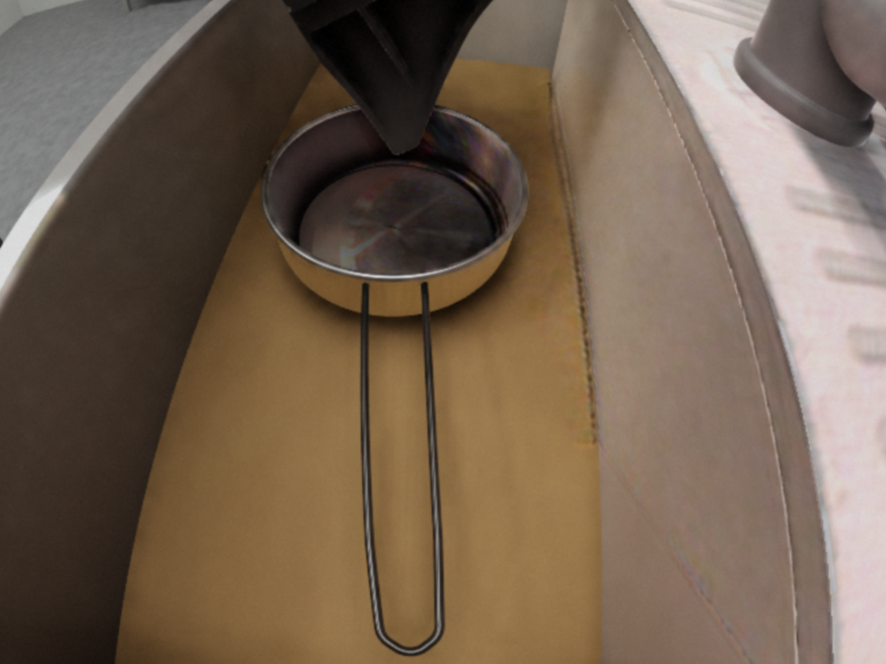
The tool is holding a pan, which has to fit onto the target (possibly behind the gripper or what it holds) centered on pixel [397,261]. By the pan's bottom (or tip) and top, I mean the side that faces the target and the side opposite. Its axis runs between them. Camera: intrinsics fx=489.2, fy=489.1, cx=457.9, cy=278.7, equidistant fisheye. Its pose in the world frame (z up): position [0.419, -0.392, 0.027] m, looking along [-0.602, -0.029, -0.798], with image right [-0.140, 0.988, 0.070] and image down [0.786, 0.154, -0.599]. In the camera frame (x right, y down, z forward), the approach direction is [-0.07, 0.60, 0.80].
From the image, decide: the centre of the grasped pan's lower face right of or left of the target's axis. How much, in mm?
0.4 mm left
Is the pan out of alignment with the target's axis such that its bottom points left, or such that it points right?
left
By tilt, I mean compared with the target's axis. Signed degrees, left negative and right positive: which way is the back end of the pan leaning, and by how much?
+2°
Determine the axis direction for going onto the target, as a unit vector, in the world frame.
[0.00, 0.00, -1.00]
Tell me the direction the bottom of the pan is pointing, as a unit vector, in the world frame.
[0.01, -0.03, -1.00]
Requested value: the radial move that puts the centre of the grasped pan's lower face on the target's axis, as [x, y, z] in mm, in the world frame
[14.8, 4.2, 0.0]
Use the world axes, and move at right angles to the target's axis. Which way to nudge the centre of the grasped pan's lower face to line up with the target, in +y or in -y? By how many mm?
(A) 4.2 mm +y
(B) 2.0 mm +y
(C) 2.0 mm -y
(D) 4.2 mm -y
A
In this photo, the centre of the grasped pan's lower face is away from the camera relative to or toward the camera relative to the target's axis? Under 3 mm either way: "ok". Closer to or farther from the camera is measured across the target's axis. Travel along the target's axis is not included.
away
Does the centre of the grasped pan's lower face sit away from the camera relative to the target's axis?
yes
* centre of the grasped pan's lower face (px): [394, 229]
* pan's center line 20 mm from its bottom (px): [394, 193]
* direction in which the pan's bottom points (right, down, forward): [-0.10, 0.60, 0.79]
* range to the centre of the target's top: 19.5 cm
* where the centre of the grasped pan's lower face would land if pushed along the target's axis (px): [394, 233]
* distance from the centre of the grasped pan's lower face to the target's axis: 15.3 mm
